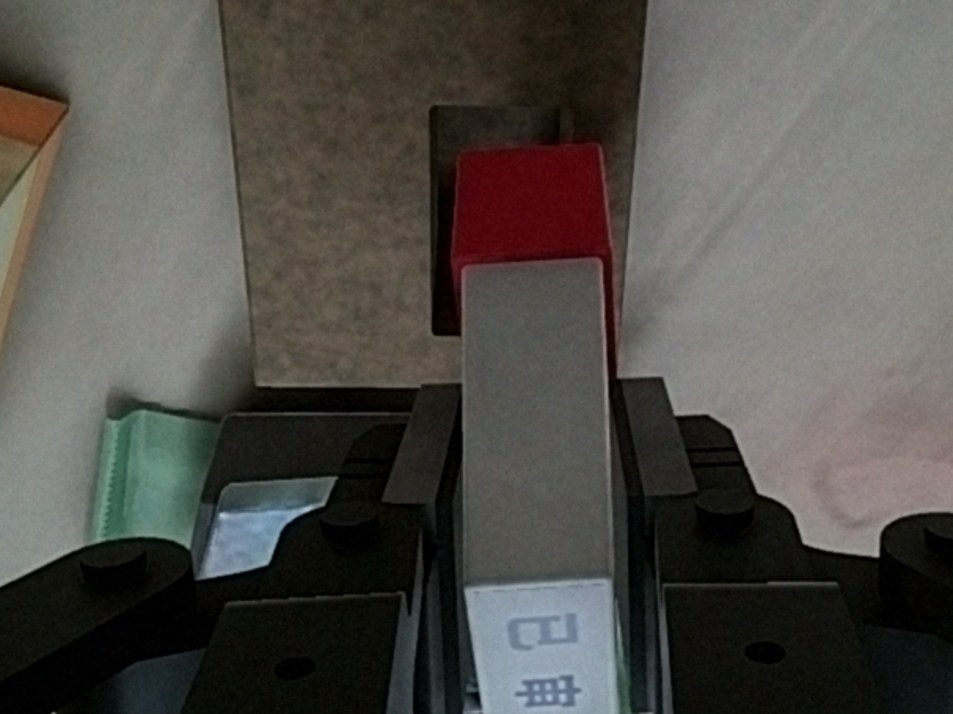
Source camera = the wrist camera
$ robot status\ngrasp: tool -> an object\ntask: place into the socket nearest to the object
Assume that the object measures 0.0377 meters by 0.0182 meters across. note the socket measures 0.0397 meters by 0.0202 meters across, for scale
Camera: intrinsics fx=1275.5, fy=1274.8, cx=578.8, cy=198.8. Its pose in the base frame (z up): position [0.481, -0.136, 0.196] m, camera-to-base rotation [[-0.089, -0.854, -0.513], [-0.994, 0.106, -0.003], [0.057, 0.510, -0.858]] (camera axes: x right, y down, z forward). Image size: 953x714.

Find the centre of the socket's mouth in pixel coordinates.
[499, 227]

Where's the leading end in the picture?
[538, 263]

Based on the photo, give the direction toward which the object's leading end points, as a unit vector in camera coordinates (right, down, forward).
[-0.04, -0.58, 0.81]

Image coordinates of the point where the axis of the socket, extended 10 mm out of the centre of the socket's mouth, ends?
[499, 265]

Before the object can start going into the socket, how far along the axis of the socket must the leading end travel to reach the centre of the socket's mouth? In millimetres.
16.0 mm

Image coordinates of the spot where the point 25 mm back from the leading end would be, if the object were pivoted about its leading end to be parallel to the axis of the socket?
[544, 380]

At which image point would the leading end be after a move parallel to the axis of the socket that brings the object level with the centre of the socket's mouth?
[535, 202]

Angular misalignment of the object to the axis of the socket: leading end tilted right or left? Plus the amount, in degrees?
1° right

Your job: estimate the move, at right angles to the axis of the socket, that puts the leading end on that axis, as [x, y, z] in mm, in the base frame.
[-3.7, 5.7, 0.0]

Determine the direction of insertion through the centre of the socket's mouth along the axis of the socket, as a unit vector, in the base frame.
[0.00, 0.00, -1.00]

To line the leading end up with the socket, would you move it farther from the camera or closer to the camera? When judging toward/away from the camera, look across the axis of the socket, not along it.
Farther

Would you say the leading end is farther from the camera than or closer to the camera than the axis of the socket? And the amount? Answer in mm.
4.2 mm closer

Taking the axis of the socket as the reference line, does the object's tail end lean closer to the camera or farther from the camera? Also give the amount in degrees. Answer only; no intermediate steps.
5° farther

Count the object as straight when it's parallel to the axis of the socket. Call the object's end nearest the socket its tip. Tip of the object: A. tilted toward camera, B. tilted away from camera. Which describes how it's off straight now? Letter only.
A

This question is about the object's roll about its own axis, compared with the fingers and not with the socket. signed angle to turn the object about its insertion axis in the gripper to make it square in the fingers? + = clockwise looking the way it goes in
+2°

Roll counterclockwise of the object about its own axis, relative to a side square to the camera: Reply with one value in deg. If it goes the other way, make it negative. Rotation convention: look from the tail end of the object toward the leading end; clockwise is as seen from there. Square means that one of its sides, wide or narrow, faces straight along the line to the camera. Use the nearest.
+3

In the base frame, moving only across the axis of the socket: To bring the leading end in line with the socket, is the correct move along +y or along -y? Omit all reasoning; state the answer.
+y

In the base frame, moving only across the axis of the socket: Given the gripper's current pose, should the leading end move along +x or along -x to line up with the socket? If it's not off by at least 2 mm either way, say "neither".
-x

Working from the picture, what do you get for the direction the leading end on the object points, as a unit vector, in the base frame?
[0.08, -0.02, -1.00]

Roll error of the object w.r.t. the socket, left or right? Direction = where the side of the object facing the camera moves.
Left
